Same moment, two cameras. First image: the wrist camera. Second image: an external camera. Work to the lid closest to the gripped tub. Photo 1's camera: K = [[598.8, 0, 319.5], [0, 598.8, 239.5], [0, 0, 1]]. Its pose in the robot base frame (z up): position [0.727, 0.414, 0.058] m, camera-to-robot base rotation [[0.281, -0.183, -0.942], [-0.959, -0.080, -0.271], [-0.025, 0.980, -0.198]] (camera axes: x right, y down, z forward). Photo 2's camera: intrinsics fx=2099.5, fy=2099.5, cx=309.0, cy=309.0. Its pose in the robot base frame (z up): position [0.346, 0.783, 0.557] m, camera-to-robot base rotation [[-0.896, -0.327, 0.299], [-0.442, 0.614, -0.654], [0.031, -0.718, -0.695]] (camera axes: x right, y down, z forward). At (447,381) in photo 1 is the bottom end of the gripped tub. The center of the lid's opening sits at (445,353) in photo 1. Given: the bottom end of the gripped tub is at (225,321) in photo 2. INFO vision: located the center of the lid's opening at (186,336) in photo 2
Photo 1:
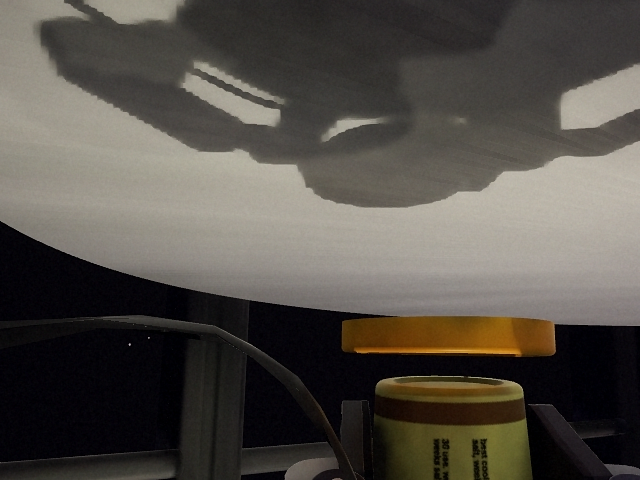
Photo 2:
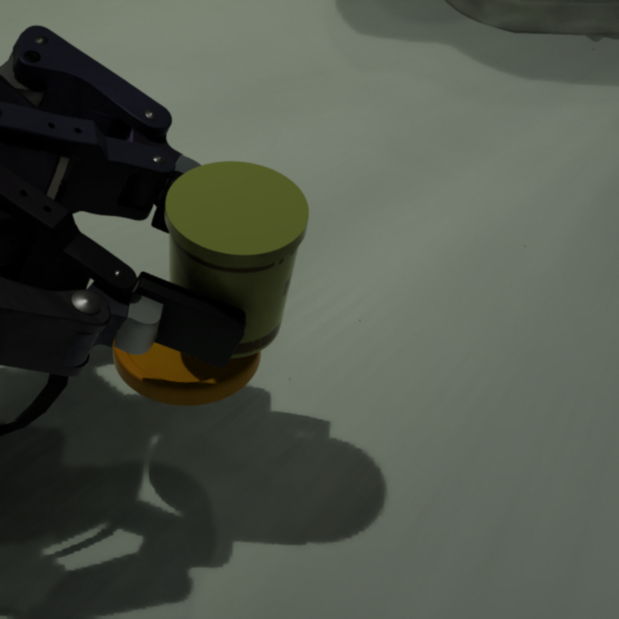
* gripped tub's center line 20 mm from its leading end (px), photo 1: (449,460)
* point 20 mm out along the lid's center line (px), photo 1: (446,439)
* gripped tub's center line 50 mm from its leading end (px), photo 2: (236,208)
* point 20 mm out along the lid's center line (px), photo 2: (186,294)
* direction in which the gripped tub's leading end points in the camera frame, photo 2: [-0.10, 0.73, 0.68]
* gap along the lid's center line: 0.0069 m
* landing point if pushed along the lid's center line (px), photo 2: (225,335)
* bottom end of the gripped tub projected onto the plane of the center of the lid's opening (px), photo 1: (446,354)

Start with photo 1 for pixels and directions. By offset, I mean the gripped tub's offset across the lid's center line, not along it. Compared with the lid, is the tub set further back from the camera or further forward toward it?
Further back

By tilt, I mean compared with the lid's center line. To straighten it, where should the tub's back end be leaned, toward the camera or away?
It should be leaned toward the camera.

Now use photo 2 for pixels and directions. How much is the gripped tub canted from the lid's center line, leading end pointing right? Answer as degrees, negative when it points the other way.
-4

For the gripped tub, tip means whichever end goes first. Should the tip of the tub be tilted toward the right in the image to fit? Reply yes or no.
yes
